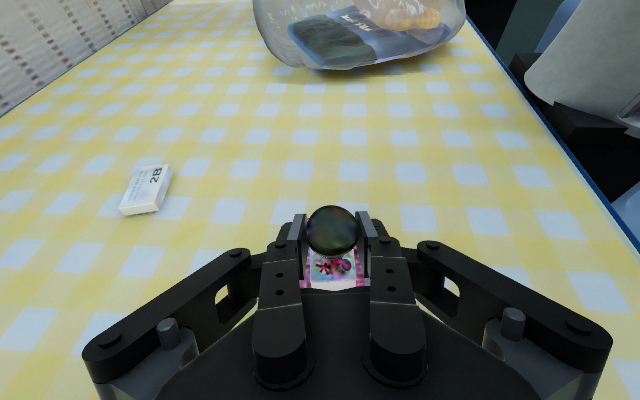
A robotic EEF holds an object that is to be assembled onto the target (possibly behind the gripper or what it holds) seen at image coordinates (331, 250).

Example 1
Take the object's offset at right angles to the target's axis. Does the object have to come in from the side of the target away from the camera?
No
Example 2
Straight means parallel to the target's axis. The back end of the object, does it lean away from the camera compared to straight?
No
